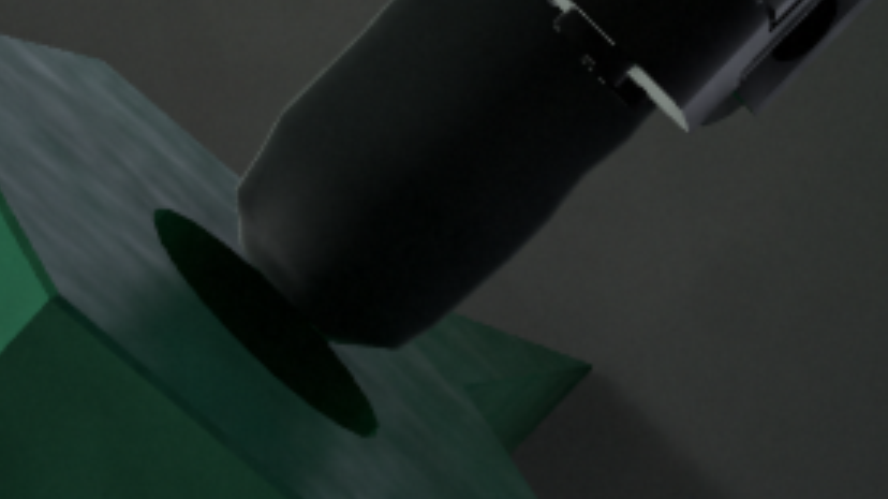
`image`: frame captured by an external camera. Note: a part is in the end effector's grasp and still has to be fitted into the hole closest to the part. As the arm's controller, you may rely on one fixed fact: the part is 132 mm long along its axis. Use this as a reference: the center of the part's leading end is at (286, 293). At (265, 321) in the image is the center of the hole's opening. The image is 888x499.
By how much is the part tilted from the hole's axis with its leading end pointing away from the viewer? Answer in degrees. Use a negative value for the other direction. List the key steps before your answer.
Leading end at (286, 293)
20 mm back along its center line: (463, 116)
If it were straight, that would be at (455, 113)
The difference has a component of 5.1 px away from the viewer
At about 2.22 px/mm, that's 5.1 / 2.22 = 2.3 mm
Its back end leans asin(2.3 / 20) = 7° that way, so its leading end points toward the viewer
Answer: -7
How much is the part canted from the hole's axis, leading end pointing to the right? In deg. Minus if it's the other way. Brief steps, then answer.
Leading end at (286, 293)
20 mm back along its center line: (463, 116)
If it were straight, that would be at (455, 113)
The difference has a component of 8.3 px to the right
At about 12.65 px/mm, that's 8.3 / 12.65 = 0.7 mm
Its back end leans asin(0.7 / 20) = 2° that way, so its leading end points to the left
Answer: -2
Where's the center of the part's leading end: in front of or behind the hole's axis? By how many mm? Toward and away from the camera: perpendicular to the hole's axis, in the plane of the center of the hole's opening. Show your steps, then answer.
Leading end at (286, 293), hole at (265, 321)
Gap along the axis ≈ 1.3 mm
Pushed straight in, it lands at (275, 305)
Its miss has a component of 18.3 px away from the viewer
Scale that way ≈ 2.97 px/mm
Offset = 18.3 / 2.97 = 6.2 mm
Answer: 6.2 mm behind
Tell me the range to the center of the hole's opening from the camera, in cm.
35.8 cm
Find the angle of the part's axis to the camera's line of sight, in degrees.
83
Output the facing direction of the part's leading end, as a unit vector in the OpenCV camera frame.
[-0.70, 0.71, 0.08]
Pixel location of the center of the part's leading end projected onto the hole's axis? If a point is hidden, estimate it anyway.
(276, 309)
